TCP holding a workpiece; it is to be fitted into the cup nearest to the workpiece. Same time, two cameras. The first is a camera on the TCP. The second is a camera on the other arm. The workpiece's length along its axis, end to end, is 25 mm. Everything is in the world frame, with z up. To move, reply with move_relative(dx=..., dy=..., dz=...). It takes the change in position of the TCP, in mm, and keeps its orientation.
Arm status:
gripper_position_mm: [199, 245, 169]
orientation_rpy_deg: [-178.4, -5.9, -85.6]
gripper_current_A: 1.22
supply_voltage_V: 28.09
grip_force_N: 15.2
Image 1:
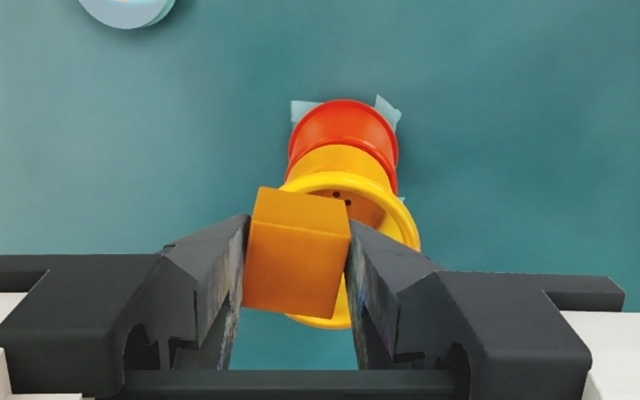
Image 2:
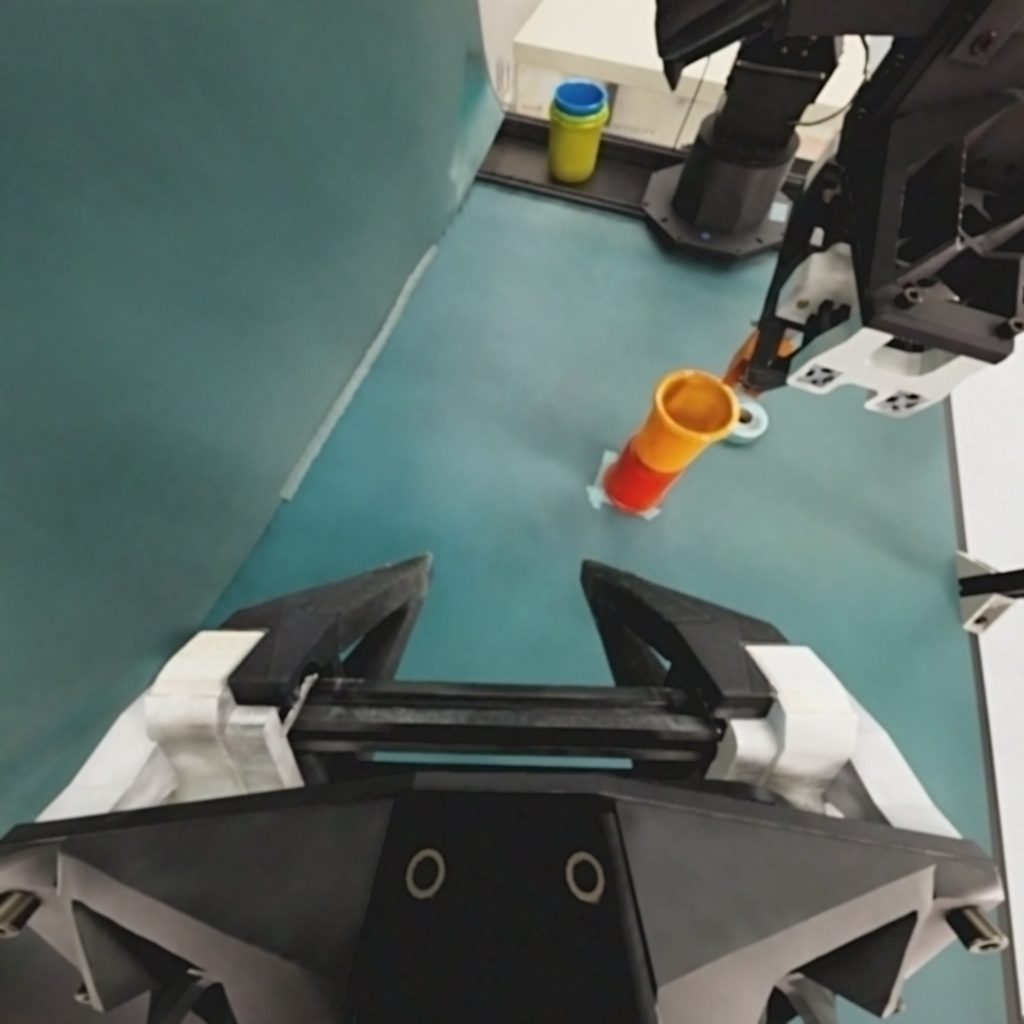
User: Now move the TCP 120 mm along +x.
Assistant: move_relative(dx=120, dy=0, dz=0)
